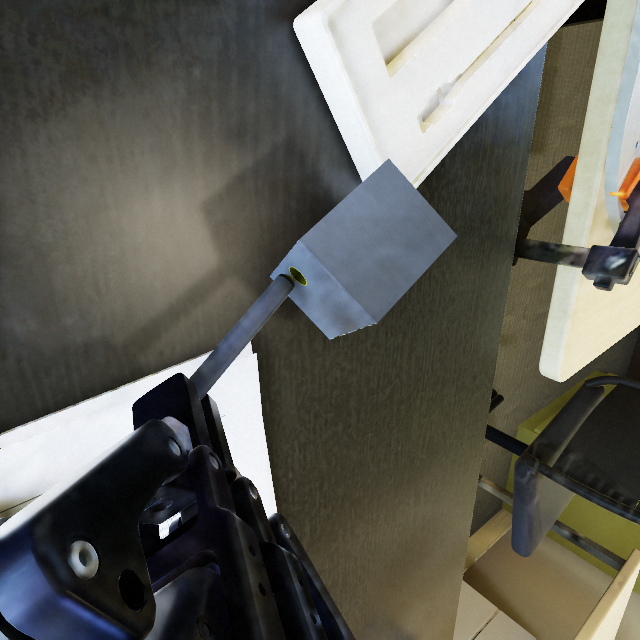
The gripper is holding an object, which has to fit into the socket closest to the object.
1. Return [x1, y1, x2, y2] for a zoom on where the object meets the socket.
[240, 220, 340, 320]
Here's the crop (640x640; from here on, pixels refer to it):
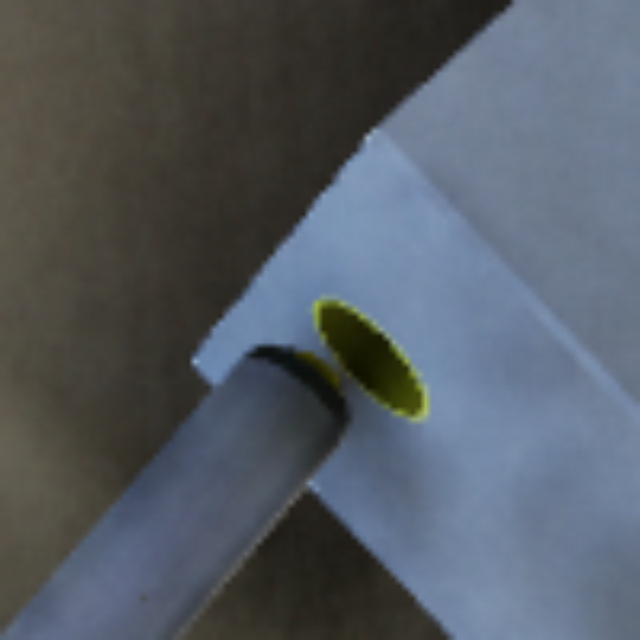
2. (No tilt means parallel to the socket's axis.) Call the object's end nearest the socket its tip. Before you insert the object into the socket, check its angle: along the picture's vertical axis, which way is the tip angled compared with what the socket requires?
Up
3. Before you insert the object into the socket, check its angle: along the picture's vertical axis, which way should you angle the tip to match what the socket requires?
Down
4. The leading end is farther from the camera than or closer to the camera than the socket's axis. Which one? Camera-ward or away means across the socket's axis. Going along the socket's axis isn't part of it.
Farther
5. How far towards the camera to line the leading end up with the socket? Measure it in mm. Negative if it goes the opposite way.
2.7
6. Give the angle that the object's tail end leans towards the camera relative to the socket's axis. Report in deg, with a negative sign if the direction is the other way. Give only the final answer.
5
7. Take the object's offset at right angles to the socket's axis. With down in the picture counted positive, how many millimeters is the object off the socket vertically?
-1.9 mm
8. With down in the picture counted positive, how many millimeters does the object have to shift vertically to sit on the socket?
1.9 mm
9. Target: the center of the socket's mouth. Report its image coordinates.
(370, 359)
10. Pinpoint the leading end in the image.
(320, 365)
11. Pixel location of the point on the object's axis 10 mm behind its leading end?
(228, 475)
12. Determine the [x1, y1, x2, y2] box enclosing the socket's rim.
[317, 302, 424, 415]
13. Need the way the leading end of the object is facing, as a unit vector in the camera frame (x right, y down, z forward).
[0.56, -0.73, 0.39]
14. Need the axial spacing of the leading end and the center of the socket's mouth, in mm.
1.8
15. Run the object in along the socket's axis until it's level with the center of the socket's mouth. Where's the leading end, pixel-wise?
(339, 347)
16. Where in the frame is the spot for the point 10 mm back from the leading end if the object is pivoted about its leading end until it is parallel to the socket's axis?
(212, 467)
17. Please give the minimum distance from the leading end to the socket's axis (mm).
3.3
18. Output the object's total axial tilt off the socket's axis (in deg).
8
